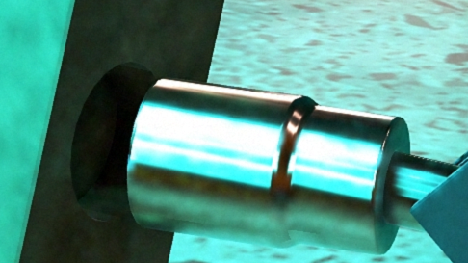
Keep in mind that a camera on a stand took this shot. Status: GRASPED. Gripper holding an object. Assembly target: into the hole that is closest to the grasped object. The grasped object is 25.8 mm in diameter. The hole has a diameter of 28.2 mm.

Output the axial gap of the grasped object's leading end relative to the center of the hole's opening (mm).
10.8

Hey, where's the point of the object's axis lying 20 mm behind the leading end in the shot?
x=265, y=168

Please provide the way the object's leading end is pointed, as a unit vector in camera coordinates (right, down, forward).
[-0.97, -0.14, 0.21]

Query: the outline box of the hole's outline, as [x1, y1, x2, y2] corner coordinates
[70, 61, 165, 221]

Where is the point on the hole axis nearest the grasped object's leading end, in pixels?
x=171, y=154

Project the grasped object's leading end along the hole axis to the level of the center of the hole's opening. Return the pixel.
x=101, y=139

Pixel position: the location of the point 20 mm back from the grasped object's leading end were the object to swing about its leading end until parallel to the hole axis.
x=253, y=175

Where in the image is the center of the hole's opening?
x=119, y=142

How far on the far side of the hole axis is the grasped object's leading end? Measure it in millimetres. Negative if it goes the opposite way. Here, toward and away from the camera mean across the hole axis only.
-5.7

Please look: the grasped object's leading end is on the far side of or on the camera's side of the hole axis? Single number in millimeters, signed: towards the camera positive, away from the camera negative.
5.7

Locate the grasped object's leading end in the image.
x=153, y=152

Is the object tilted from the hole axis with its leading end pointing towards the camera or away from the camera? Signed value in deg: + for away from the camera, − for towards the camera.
-12.8

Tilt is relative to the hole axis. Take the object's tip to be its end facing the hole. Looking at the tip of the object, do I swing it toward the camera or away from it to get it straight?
Away

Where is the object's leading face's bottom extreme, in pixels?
x=141, y=227

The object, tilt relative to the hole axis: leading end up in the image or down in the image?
Down

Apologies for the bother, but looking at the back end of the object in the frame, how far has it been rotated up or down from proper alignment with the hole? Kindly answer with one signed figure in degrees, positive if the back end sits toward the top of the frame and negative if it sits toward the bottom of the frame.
+4.9°
